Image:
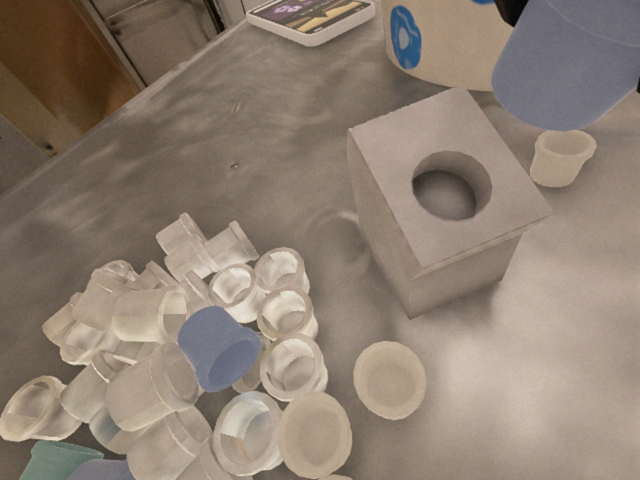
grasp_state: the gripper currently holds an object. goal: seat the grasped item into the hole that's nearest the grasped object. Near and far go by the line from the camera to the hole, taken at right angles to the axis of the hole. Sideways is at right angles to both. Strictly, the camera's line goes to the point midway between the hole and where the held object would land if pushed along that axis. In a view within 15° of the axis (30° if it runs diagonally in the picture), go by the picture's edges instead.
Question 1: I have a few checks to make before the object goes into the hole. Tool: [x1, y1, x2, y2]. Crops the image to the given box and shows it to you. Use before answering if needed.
[290, 0, 640, 350]
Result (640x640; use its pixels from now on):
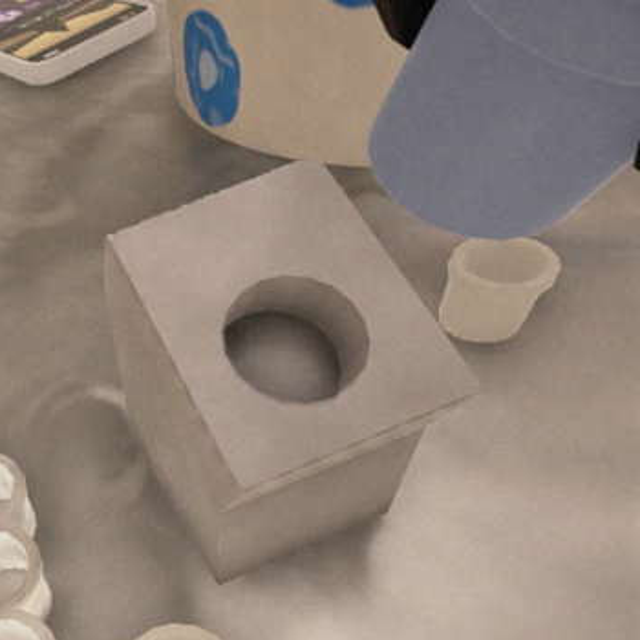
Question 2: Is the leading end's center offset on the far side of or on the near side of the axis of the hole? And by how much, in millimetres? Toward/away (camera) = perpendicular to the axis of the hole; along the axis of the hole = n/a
0.6 mm to the near side
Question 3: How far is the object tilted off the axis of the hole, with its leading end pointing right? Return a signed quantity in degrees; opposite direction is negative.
0
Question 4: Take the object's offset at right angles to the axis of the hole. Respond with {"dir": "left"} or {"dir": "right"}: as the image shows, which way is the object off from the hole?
{"dir": "right"}
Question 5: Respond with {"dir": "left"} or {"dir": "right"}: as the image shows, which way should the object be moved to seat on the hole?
{"dir": "left"}
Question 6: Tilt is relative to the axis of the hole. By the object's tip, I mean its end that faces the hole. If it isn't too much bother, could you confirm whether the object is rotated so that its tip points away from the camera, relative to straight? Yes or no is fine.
No
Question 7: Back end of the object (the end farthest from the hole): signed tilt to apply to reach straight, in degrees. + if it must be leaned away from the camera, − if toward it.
-6°
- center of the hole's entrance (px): (294, 337)
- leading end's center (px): (466, 165)
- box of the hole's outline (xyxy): [221, 276, 370, 402]
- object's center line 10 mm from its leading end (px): (565, 41)
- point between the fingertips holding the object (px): (603, 56)
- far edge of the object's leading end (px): (507, 109)
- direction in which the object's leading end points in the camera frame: [0.01, 0.38, 0.92]
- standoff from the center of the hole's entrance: 35.4 mm
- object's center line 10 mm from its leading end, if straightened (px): (559, 50)
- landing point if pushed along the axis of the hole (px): (314, 353)
